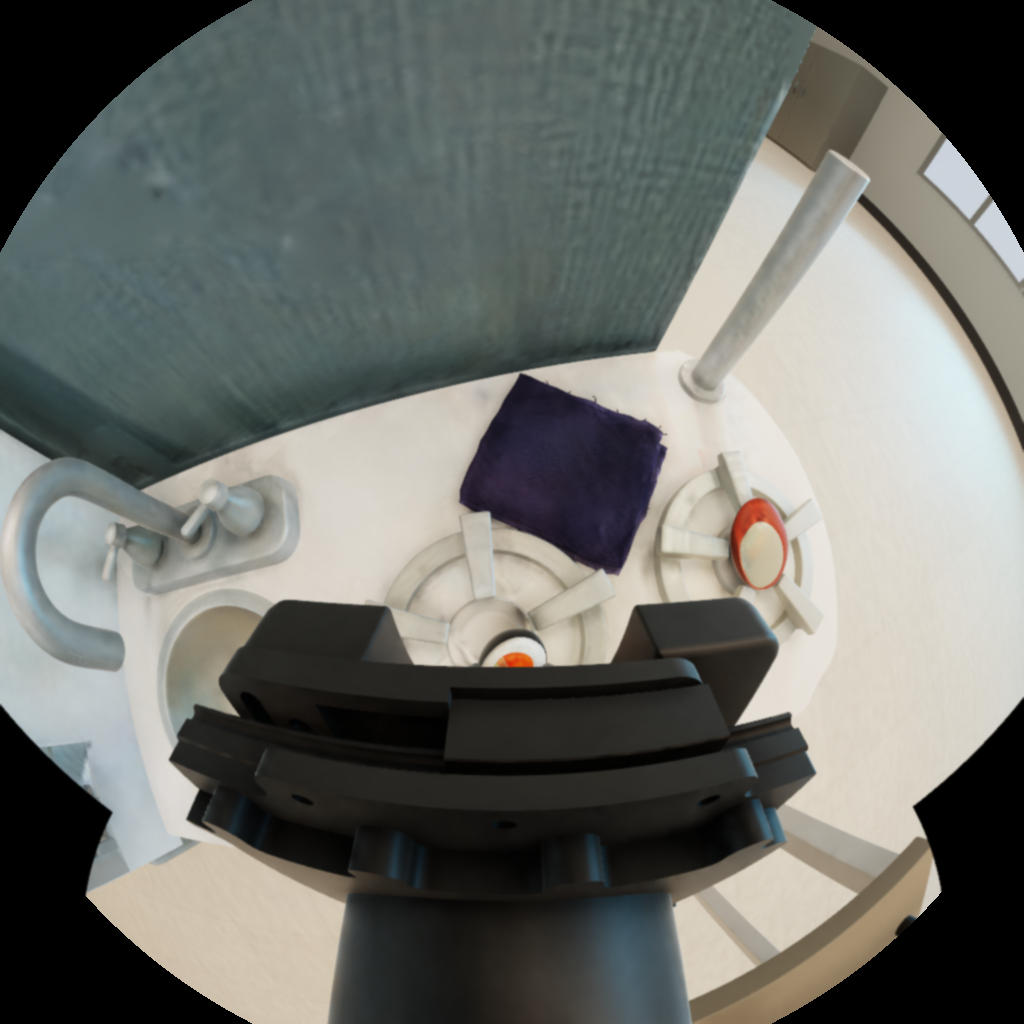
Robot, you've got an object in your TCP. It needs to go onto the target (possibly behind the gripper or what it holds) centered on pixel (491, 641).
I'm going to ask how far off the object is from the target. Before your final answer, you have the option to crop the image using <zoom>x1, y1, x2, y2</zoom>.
<zoom>400, 590, 580, 770</zoom>
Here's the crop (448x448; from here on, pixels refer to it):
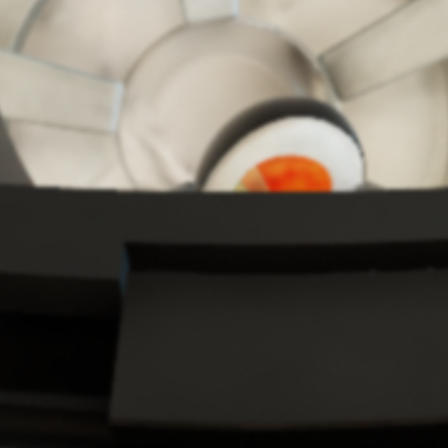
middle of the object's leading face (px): (274, 179)
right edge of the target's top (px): (309, 128)
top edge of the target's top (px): (227, 47)
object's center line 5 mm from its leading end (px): (277, 185)
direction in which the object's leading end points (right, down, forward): [-0.09, 0.16, 0.98]
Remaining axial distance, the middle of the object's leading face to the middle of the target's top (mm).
Hard to tell from nearly end-on: about 24 to 46 mm. A side view would help.
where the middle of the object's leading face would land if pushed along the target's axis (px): (270, 168)
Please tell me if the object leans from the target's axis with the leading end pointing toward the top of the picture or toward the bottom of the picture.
up
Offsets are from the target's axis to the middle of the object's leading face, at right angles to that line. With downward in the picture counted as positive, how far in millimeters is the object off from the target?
+8.7 mm
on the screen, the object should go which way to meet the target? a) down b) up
b
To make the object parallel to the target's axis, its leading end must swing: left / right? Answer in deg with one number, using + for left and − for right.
-3
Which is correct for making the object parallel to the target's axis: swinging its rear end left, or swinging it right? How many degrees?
left, 3 deg
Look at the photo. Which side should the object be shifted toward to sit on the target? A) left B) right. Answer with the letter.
A
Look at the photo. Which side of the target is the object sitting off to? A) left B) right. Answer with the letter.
B
